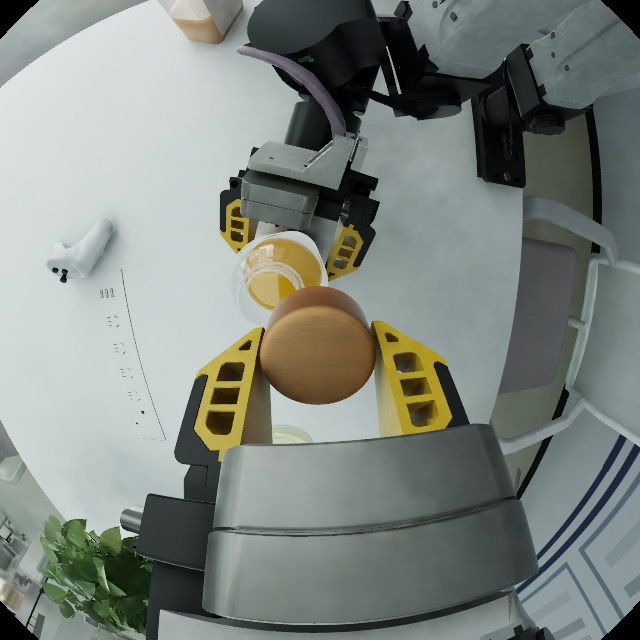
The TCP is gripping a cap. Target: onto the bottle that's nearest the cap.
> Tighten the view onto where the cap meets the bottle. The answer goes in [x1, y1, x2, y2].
[150, 200, 410, 460]
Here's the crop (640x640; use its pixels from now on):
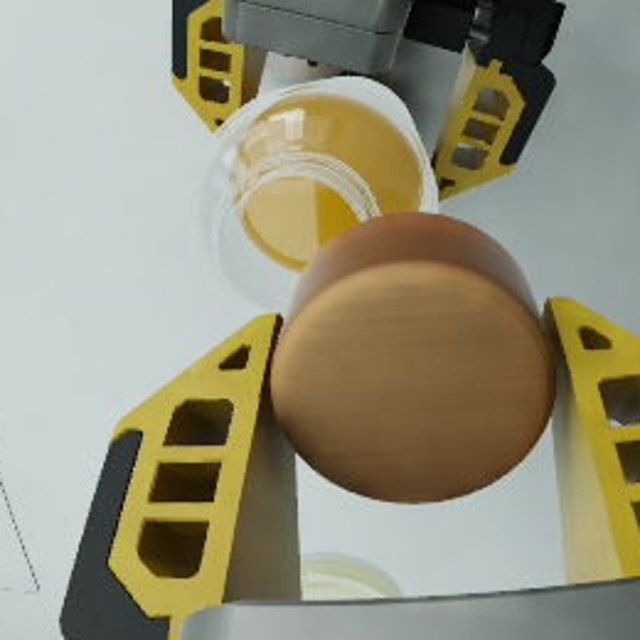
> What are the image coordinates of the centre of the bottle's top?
[292, 249]
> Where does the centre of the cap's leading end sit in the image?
[412, 326]
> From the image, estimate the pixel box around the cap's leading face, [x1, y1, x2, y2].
[289, 209, 533, 426]
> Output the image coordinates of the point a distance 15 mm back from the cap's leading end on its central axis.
[413, 365]
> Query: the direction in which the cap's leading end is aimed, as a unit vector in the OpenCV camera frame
[-0.02, -0.44, 0.90]
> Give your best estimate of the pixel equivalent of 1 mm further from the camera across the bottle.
4.7
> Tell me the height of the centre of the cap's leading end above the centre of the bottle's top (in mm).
9
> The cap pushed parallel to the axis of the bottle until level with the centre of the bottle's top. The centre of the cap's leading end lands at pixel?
[410, 311]
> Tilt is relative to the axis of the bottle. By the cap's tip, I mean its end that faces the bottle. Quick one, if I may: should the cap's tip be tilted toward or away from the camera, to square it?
Away
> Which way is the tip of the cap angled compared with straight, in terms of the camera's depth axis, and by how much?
Toward the camera, 8°
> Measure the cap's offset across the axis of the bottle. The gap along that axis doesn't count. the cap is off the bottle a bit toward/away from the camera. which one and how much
away, 9 mm
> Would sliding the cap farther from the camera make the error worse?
Yes
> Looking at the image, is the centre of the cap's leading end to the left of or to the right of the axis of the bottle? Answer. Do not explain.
Right
